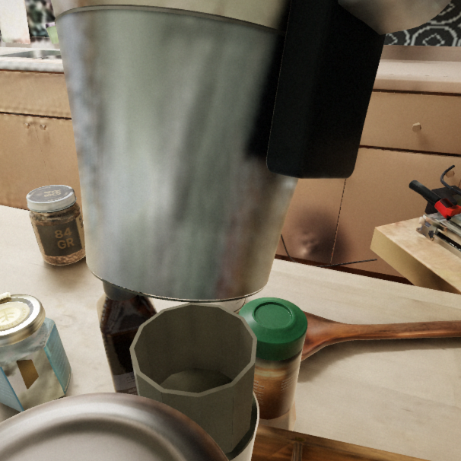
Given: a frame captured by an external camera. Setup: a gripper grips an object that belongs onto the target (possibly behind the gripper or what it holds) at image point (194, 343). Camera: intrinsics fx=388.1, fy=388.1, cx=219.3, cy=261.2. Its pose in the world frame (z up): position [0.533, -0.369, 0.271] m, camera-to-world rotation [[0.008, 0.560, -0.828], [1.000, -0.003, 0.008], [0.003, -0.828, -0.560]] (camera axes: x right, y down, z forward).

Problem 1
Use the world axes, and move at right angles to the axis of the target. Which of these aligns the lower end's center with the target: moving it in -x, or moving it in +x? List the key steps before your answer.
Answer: Move right ≈ 3.1 mm, along [-0.10, 1.00, 0.00]
Move away from the camera ≈ 6.0 mm, along [-1.00, -0.10, 0.00]
x: 3.1 × -0.1 + 6.0 × -1.0 = -6.3 mm
Answer: -x

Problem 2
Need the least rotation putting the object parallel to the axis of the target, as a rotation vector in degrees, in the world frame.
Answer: [8, 17, 0]

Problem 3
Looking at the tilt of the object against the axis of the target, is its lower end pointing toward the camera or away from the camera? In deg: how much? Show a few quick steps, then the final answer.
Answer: If it were straight, the object would be seen about 55° from end-on
It's seen about 72° from end-on
Its top leans 72 - 55 = 17° away from the camera, so its lower end points toward the camera
Answer: toward, 17°

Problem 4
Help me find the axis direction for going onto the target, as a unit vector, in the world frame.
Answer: [0.00, 0.00, -1.00]

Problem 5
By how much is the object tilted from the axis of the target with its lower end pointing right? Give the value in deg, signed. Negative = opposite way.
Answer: -9

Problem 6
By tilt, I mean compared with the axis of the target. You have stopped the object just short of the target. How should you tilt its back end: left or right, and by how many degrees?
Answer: Left, 9°

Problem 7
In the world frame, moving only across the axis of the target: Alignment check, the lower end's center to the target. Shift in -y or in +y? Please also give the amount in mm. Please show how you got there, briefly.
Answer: Move right ≈ 3.1 mm, along [-0.10, 1.00, 0.00]
Move away from the camera ≈ 6.0 mm, along [-1.00, -0.10, 0.00]
y: 3.1 × 1.0 + 6.0 × -0.1 = 2.5 mm
Answer: +y, 2.5 mm

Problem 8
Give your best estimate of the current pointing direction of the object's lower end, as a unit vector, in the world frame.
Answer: [0.29, -0.13, -0.95]

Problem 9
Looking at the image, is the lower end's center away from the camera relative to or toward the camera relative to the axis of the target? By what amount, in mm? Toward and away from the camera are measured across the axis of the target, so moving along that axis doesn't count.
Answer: toward, 6.0 mm

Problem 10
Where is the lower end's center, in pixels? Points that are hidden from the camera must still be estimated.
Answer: [179, 266]

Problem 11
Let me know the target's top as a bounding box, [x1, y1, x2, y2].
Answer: [130, 302, 256, 396]

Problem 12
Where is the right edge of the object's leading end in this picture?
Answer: [266, 274]

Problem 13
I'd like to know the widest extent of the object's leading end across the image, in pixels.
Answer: 183 px

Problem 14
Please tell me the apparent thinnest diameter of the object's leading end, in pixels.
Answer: 59 px

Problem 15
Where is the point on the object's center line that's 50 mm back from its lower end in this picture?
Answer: [201, 65]

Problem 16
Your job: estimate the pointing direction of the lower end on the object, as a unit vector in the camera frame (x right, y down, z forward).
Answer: [-0.13, 0.95, 0.29]

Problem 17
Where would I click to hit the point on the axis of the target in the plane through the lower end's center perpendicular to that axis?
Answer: [189, 253]

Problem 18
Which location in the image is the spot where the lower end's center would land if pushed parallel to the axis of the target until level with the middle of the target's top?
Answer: [185, 357]

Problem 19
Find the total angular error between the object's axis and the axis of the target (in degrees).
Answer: 18°
